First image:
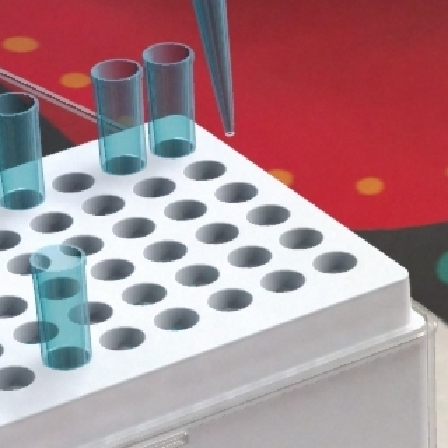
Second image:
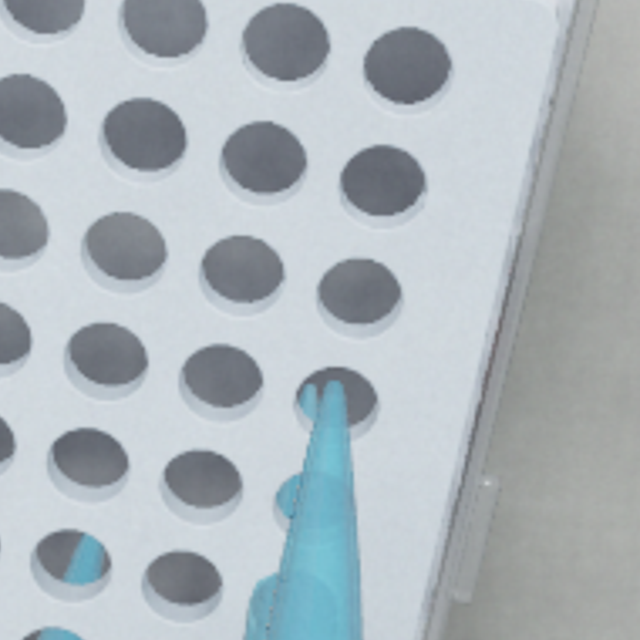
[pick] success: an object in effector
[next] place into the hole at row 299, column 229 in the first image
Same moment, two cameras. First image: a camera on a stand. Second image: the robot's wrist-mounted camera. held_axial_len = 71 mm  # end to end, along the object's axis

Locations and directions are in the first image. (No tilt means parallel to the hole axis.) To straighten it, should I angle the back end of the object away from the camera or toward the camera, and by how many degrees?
Away from the camera, 3.1 degrees
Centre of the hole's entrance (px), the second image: [359, 300]
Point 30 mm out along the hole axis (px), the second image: [352, 437]
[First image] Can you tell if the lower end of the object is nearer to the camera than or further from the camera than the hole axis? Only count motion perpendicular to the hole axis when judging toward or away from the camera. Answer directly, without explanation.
Further
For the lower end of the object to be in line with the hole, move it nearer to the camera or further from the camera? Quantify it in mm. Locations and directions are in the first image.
4 mm nearer
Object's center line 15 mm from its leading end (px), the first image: [217, 55]
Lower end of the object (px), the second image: [334, 389]
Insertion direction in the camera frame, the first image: [0.06, 0.86, 0.50]
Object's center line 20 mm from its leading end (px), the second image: [323, 528]
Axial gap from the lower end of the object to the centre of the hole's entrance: 29 mm
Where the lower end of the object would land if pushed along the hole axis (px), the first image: [239, 288]
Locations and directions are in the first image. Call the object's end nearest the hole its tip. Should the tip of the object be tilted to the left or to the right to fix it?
The tip should be tilted to the left.
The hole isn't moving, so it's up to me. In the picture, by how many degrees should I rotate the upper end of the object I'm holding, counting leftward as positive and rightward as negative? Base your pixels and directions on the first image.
-4.6°
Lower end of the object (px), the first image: [229, 133]
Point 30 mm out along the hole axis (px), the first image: [219, 141]
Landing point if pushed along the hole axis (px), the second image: [342, 260]
